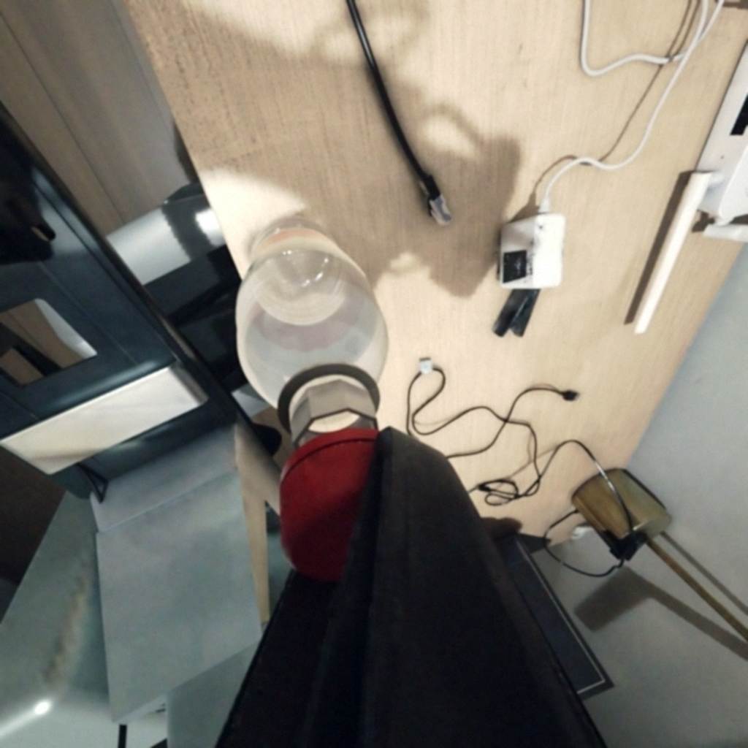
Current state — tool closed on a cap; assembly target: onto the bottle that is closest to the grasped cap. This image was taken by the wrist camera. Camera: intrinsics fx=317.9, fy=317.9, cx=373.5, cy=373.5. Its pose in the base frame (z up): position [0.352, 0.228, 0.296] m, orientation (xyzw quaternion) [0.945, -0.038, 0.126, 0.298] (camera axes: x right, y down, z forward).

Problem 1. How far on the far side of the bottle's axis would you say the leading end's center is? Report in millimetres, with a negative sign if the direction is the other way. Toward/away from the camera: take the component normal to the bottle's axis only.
-3.9
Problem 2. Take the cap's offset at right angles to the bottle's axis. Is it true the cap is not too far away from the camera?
Yes
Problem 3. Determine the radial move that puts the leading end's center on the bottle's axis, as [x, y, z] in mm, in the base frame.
[0.5, -3.8, 0.0]
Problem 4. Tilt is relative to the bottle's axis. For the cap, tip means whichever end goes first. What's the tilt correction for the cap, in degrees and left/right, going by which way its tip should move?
2° left
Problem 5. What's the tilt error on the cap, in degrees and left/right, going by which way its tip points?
2° right
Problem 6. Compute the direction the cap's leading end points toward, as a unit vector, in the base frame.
[0.05, -0.03, -1.00]
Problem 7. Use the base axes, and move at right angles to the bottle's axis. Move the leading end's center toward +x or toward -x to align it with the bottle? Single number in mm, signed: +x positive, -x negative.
0.5
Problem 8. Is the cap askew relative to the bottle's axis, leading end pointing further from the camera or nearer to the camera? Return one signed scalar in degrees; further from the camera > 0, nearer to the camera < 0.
2
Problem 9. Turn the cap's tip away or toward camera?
toward
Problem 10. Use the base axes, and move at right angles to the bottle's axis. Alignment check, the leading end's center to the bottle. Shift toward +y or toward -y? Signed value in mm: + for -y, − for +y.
3.8
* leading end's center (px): [347, 476]
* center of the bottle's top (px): [339, 442]
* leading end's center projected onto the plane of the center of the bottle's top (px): [337, 433]
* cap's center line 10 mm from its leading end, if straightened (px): [356, 514]
